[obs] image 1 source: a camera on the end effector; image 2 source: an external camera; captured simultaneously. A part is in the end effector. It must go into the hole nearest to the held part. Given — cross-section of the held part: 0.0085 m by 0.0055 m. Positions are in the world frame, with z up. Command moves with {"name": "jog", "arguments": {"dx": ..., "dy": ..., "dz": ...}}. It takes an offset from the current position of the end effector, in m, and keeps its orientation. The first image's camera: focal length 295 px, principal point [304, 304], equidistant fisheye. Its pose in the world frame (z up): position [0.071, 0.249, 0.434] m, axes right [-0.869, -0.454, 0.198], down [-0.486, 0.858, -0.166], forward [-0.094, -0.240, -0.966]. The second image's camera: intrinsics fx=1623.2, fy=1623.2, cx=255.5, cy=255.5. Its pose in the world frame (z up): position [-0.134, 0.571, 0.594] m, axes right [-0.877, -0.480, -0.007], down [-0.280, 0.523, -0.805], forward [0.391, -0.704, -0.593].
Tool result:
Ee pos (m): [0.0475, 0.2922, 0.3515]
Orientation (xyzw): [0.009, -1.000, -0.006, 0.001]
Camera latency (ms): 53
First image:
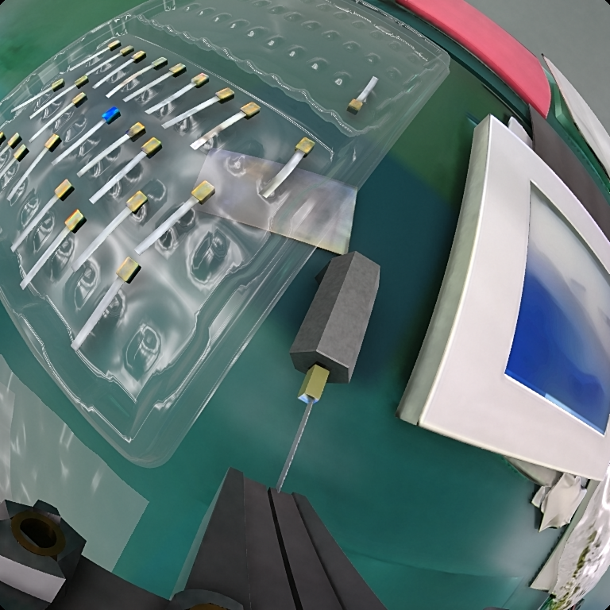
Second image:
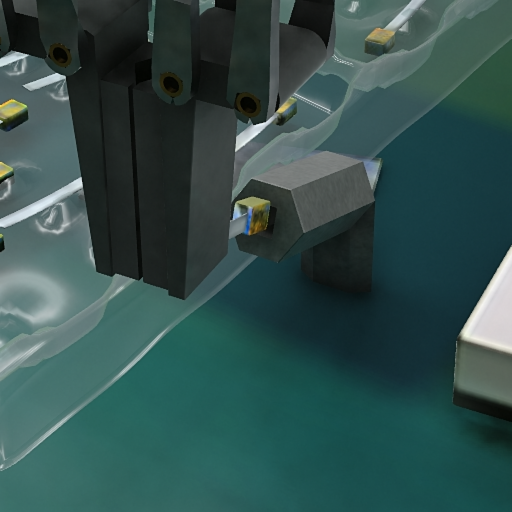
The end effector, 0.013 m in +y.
{"name": "jog", "arguments": {"dx": 0.0000, "dy": 0.0130, "dz": 0.0000}}
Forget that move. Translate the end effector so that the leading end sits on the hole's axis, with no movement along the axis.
{"name": "jog", "arguments": {"dx": -0.0007, "dy": 0.0009, "dz": -0.0023}}
